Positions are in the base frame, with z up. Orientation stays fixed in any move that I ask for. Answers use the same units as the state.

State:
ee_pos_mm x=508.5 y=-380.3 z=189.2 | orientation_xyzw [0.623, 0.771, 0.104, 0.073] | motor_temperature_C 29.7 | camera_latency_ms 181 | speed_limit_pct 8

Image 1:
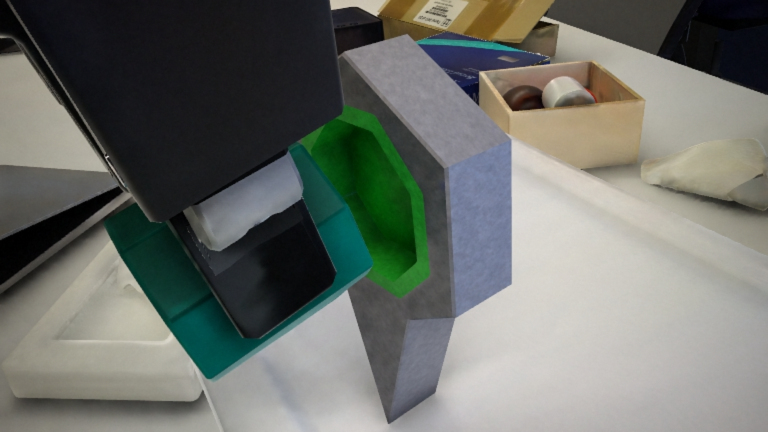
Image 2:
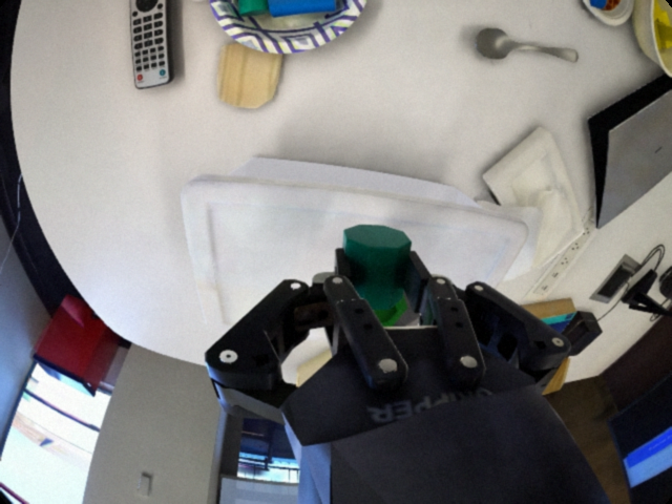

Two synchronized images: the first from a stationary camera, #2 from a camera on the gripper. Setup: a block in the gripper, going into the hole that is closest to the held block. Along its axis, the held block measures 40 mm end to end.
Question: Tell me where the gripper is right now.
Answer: x=508.5 y=-380.3 z=189.2
